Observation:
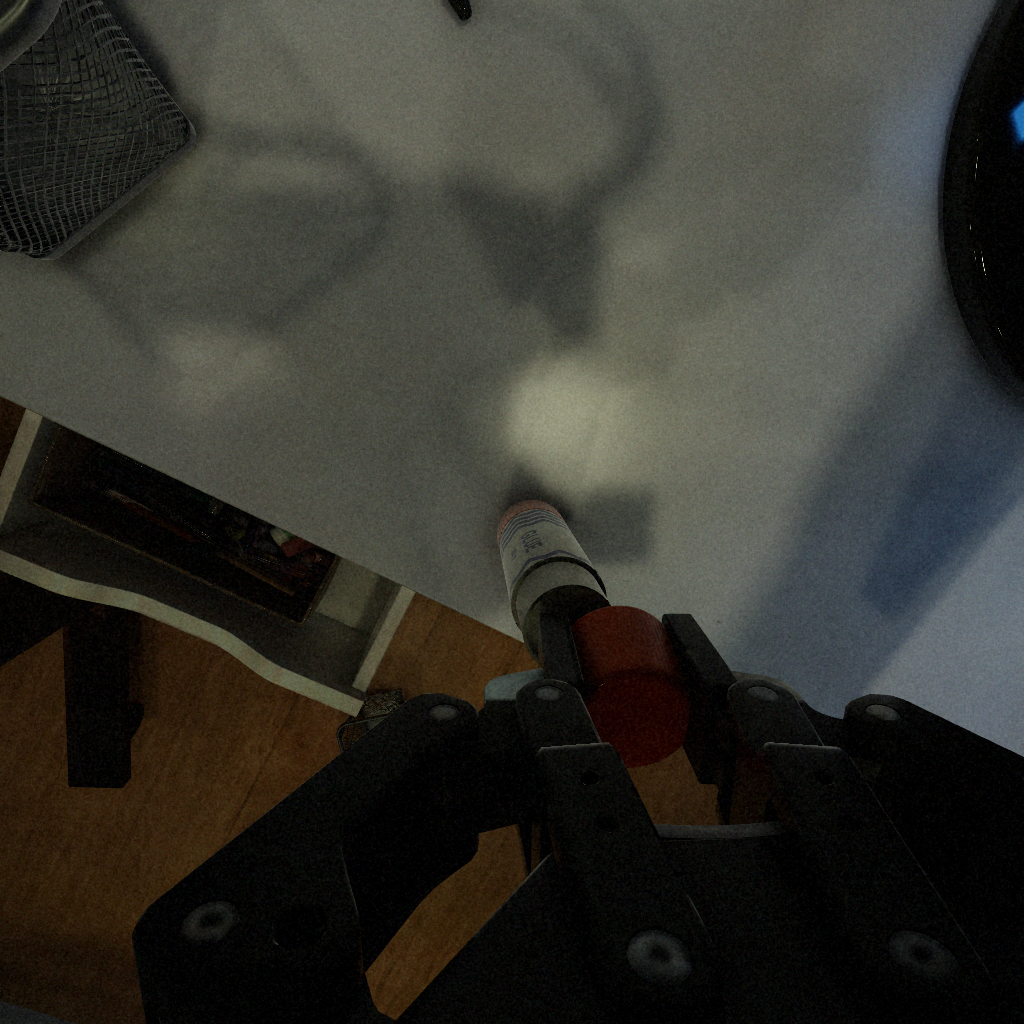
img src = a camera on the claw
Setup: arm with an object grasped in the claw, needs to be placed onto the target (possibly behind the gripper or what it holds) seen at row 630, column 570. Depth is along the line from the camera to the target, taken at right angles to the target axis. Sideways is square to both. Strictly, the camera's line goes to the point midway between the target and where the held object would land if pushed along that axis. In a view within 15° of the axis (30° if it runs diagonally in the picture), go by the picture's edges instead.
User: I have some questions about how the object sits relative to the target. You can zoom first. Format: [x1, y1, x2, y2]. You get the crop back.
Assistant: [470, 500, 780, 810]
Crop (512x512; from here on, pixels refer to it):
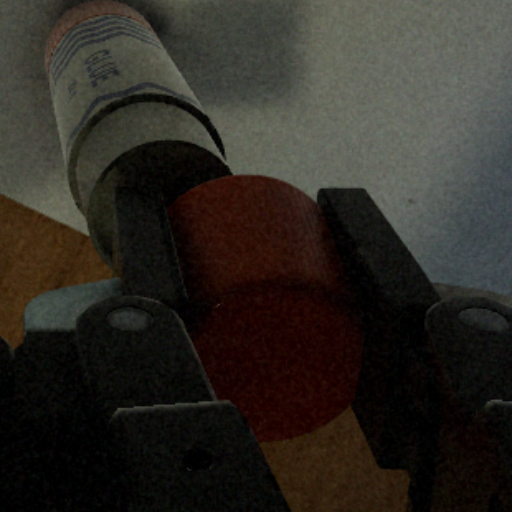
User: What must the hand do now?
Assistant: Tilt the object's rear end 7.4° right and 9.7° toward the camera, pivoting on its leading end. Move the object 7.6 mm left and 8.2 mm toward the camera. Then guide it straight on.
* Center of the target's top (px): (165, 214)
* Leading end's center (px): (239, 252)
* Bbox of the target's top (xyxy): [86, 139, 243, 287]
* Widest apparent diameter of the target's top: 158 px
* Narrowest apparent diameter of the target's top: 145 px
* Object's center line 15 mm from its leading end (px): (257, 319)
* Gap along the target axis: 4.6 mm
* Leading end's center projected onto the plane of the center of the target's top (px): (232, 239)
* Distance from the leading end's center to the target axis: 11.2 mm
